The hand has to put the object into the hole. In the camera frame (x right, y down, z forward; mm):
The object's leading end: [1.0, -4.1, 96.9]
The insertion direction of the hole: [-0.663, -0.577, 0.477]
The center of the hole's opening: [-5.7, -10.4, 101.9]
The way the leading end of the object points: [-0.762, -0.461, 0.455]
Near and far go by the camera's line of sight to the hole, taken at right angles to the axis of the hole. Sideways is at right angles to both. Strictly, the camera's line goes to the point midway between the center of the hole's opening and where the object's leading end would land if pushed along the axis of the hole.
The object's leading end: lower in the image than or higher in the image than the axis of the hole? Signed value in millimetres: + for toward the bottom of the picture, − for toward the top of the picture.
0

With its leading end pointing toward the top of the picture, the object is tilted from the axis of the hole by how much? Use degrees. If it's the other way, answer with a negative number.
-8.7

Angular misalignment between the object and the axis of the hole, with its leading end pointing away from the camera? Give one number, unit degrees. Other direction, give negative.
-1.5
